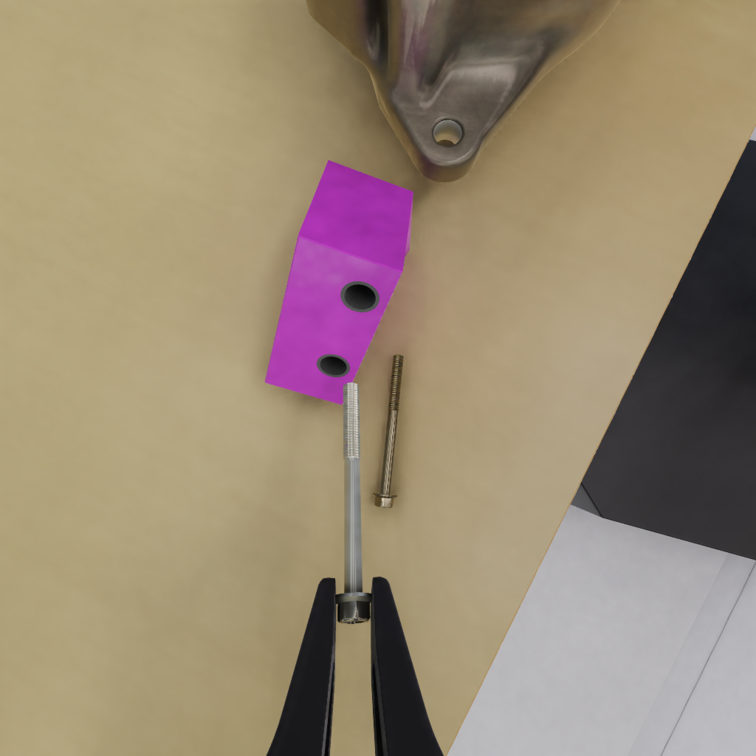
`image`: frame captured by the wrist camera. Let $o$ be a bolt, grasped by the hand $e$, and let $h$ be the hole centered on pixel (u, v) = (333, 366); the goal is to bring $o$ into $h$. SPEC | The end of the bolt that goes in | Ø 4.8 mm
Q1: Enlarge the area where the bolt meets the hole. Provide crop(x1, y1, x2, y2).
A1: crop(250, 240, 490, 480)
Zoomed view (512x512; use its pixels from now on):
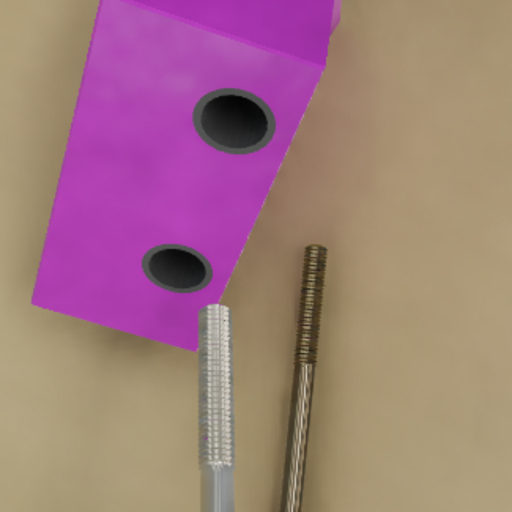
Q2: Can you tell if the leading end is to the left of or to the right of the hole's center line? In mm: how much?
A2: 6.8 mm right
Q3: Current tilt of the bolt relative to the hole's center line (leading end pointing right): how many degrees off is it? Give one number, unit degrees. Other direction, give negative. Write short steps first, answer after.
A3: Leading end at [215, 309]
20 mm back along its center line: [216, 439]
If it were straight, that would be at [191, 428]
The difference has a component of 27.3 px right
At about 7.79 px/mm, that's 27.3 / 7.79 = 3.5 mm
Its tail end leans asin(3.5 / 20) = 10° that way, so its leading end points left
Answer: -10
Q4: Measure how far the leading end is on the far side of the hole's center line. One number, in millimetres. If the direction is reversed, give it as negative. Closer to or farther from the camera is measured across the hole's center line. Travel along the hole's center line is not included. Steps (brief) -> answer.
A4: Leading end at [215, 309], hole at [177, 269]
Gap along the axis ≈ 17.6 mm
Pushed straight in, it lands at [232, 221]
Its miss has a component of 58.0 px to the near side
Scale that way ≈ 4.39 px/mm
Offset = 58.0 / 4.39 = 13.2 mm
Answer: -13.2
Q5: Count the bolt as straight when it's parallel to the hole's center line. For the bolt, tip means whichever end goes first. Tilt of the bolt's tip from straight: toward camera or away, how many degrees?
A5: Toward, 6°
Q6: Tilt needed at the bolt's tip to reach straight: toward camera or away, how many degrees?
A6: Away, 6°
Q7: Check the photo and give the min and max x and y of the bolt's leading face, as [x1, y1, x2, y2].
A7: [198, 300, 232, 318]
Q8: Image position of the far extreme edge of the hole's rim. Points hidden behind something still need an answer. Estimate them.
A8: [173, 287]
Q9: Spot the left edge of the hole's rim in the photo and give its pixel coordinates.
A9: [148, 262]
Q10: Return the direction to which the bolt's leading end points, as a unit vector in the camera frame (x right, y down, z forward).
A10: [-0.04, -0.83, 0.55]
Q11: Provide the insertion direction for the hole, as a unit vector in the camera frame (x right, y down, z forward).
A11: [0.11, -0.74, 0.66]
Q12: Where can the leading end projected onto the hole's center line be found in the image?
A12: [156, 355]
